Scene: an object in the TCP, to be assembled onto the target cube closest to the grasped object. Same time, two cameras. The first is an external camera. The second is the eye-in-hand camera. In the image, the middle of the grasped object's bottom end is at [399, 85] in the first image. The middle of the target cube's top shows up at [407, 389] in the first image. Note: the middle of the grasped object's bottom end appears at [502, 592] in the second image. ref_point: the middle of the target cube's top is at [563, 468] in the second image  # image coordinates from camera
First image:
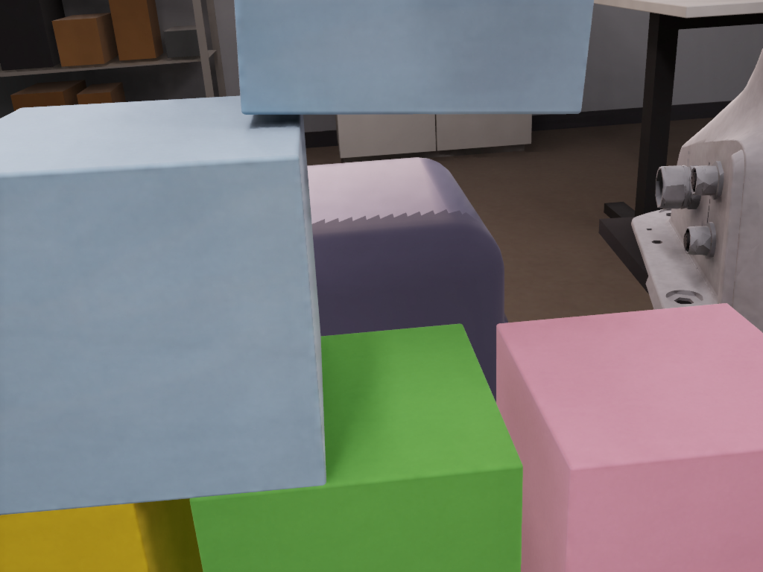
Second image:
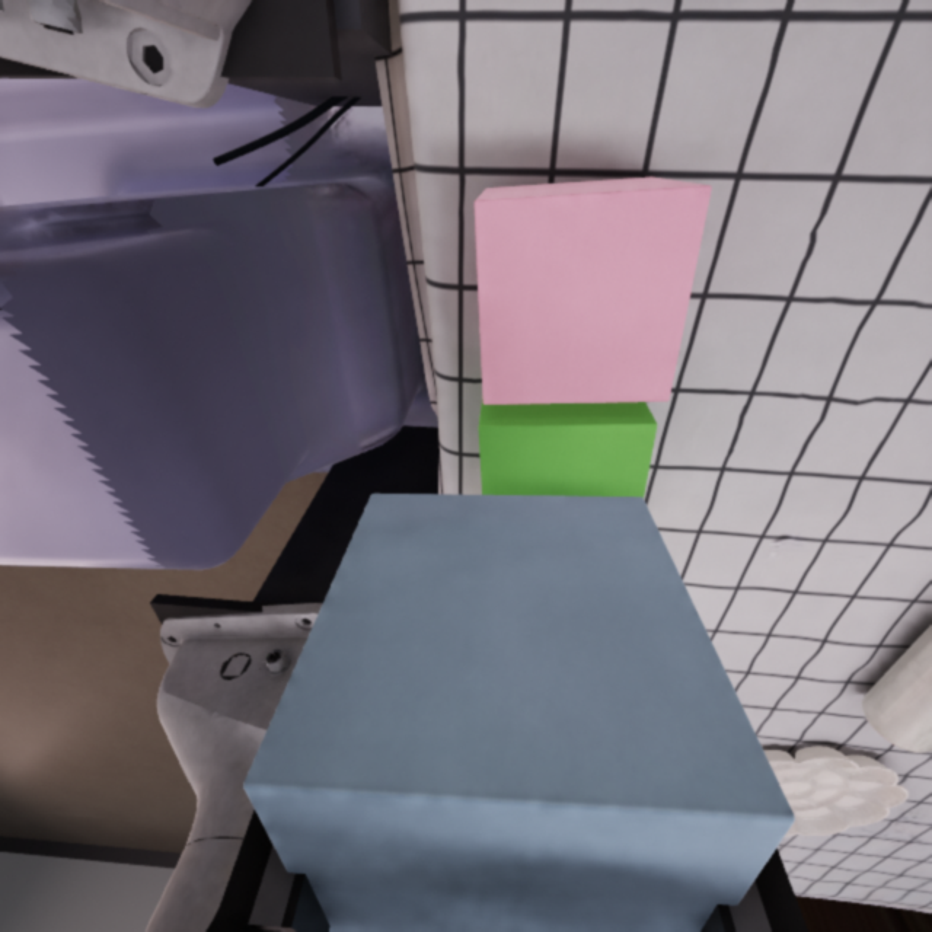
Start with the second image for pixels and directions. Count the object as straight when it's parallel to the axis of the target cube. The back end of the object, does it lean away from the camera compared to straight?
No
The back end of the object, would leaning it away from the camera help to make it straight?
Yes
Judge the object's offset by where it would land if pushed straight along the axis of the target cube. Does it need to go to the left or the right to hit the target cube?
right
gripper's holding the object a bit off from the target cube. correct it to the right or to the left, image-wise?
to the right
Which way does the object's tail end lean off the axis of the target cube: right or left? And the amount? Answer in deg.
Right, 1.7 degrees
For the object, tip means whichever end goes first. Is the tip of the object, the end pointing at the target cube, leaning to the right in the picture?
No
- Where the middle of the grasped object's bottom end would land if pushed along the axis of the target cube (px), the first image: [411, 344]
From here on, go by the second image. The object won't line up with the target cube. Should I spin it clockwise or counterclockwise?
Spin it 1.7° counterclockwise.
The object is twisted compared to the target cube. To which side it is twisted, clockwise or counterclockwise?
Clockwise
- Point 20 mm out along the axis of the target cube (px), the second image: [568, 497]
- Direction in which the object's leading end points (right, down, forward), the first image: [-0.01, 0.91, 0.41]
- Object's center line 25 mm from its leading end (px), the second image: [503, 667]
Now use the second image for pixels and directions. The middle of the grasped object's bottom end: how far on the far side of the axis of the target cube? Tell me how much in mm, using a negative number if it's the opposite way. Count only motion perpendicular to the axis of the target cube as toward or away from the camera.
-5.8
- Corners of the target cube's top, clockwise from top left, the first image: [322, 334], [463, 321], [526, 465], [328, 485]
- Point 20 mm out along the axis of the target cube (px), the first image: [404, 317]
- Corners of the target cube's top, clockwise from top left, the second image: [477, 425], [659, 423], [643, 507], [481, 506]
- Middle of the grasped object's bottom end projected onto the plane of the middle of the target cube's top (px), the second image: [506, 460]
